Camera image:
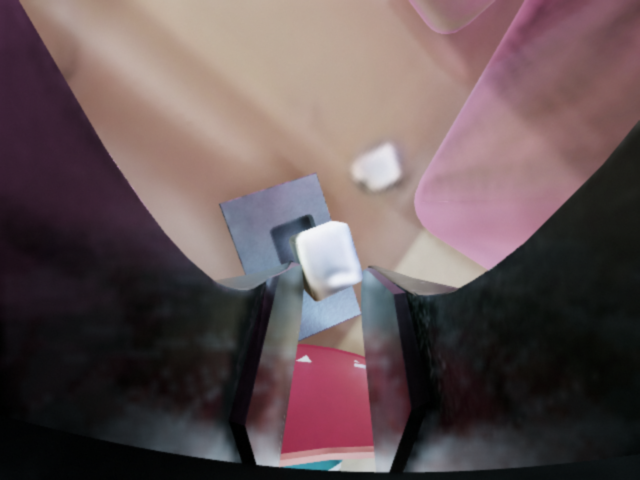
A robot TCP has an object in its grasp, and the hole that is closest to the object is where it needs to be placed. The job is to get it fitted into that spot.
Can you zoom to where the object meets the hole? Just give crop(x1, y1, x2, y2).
crop(220, 180, 370, 330)
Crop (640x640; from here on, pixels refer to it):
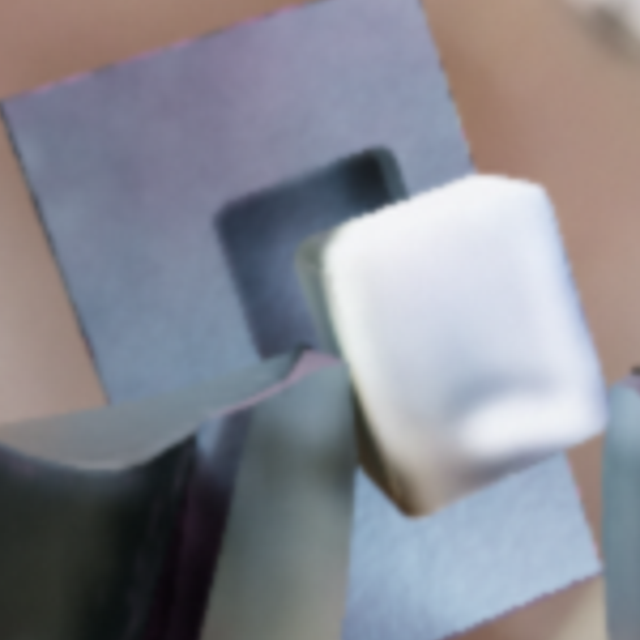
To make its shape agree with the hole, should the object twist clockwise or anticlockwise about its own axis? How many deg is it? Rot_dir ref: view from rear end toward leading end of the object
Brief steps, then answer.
Across its leading end, its midline runs from (324, 363) to (529, 289)
Matched to the hole, that would run from (325, 364) to (528, 287)
So it's rolled about 1° clockwise
=> anticlockwise, 1 degree
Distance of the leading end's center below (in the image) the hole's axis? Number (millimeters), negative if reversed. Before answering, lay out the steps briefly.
Leading end at (428, 325), hole at (335, 280)
Gap along the axis ≈ 24.7 mm
Pushed straight in, it lands at (367, 295)
Its miss has a component of 16.5 px toward the bottom of the picture
Scale that way ≈ 9.61 px/mm
Offset = 16.5 / 9.61 = 1.7 mm
=> +1.7
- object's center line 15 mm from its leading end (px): (476, 350)
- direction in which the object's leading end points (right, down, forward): [-0.25, -0.08, 0.97]
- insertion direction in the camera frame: [-0.25, -0.08, 0.96]
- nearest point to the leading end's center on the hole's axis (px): (391, 307)
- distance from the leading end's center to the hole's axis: 3.8 mm
